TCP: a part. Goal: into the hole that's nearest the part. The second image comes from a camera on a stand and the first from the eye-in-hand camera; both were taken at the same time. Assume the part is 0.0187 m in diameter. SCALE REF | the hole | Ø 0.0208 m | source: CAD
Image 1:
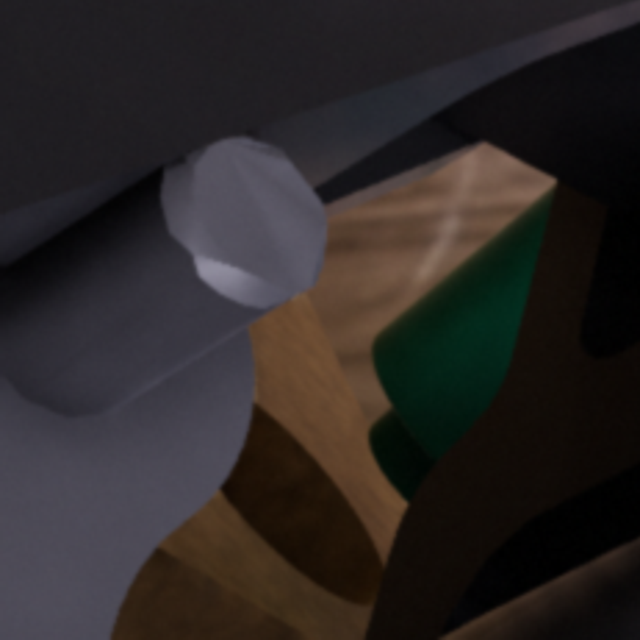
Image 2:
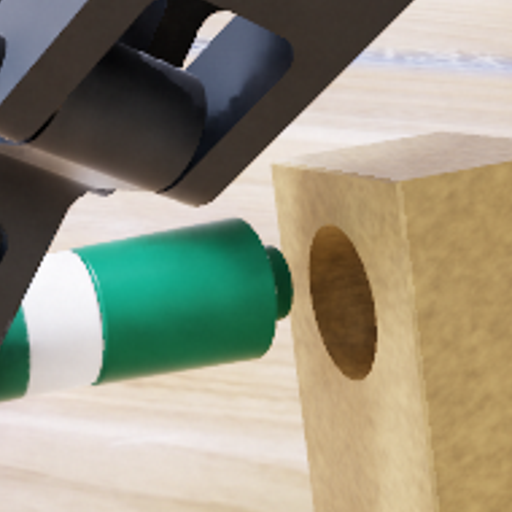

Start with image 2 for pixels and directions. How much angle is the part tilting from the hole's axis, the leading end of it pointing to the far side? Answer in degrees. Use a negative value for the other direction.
5
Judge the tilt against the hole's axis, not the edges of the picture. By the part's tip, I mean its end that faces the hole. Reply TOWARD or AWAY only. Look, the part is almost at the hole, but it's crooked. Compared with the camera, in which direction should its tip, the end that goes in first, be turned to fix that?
TOWARD
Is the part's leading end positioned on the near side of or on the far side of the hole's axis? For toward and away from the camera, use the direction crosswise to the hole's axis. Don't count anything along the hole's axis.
Far side
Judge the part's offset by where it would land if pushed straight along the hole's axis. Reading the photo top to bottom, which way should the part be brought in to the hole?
Toward the bottom
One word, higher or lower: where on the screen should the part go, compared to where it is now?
lower
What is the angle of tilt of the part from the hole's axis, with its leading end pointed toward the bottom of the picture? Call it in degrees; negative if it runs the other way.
1
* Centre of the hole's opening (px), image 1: (281,486)
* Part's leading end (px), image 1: (417,480)
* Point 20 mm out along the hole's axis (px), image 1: (512,288)
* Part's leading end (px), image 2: (277,282)
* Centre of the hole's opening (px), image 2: (341,302)
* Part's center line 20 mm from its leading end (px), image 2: (134,307)
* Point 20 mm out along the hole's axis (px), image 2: (197,334)
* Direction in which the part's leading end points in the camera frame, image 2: [0.86, -0.12, 0.49]
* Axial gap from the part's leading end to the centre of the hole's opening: 0.0067 m
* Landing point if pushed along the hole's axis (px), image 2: (323,272)
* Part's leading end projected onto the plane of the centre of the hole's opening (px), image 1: (339,547)
